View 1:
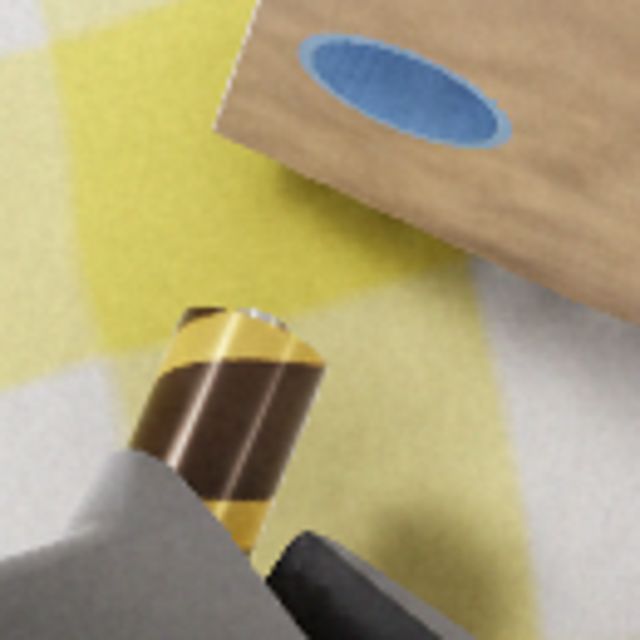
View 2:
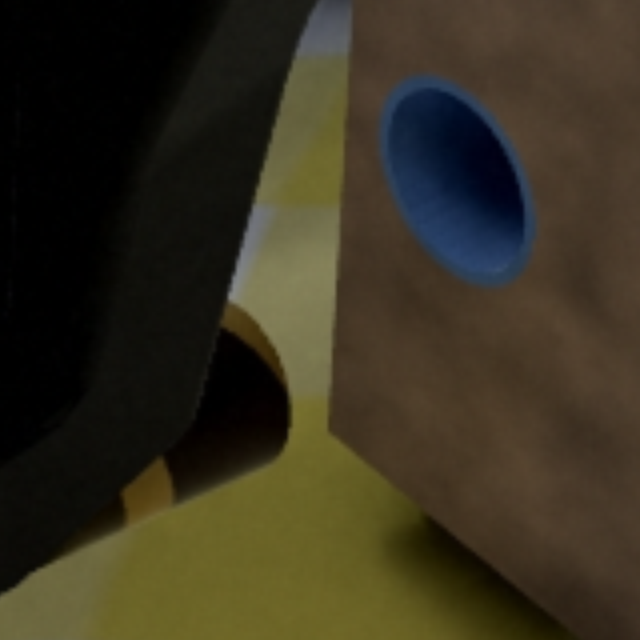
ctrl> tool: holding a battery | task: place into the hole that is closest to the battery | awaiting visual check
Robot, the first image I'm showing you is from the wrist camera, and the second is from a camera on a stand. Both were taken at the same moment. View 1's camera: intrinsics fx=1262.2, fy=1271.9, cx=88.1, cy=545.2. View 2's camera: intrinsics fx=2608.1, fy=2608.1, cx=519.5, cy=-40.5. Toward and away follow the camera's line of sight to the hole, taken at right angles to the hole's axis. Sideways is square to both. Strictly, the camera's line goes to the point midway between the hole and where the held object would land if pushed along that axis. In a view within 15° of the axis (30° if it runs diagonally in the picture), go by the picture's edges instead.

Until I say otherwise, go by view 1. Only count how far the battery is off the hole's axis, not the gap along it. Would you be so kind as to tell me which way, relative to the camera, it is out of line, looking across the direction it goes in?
Away from the camera
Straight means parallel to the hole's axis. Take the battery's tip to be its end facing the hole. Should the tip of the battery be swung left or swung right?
It should be swung right.
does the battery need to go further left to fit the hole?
no
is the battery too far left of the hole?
yes
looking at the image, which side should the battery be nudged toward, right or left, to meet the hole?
right
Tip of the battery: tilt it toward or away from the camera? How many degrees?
Toward, 9°
